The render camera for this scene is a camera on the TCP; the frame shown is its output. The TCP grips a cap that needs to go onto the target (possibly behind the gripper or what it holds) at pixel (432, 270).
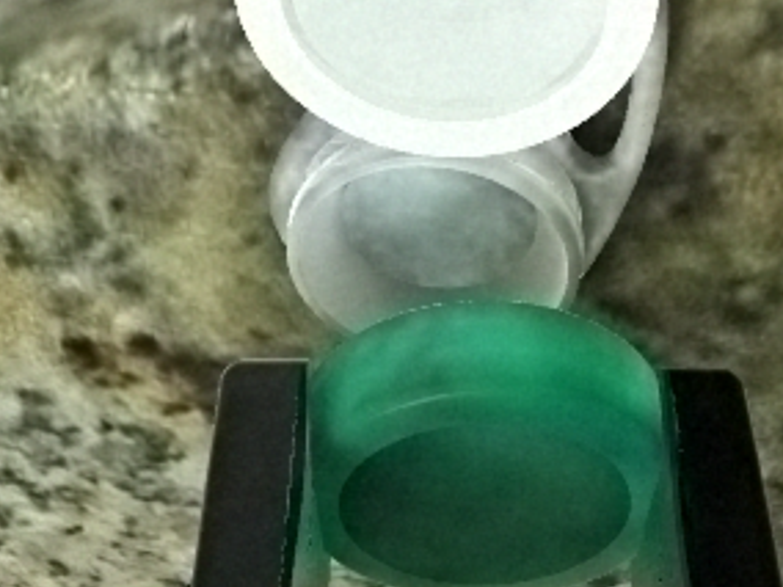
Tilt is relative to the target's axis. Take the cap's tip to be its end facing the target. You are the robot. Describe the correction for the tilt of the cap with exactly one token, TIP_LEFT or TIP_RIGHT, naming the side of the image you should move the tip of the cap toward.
TIP_RIGHT
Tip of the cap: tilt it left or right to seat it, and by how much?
Right by 4.6°
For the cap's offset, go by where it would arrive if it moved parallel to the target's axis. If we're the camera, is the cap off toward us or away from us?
away from us
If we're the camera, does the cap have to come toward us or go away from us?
toward us
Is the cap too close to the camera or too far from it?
Too far
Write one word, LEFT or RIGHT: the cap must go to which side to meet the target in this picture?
LEFT
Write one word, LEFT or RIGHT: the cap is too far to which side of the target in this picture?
RIGHT
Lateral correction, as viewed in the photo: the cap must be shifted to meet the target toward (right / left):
Left
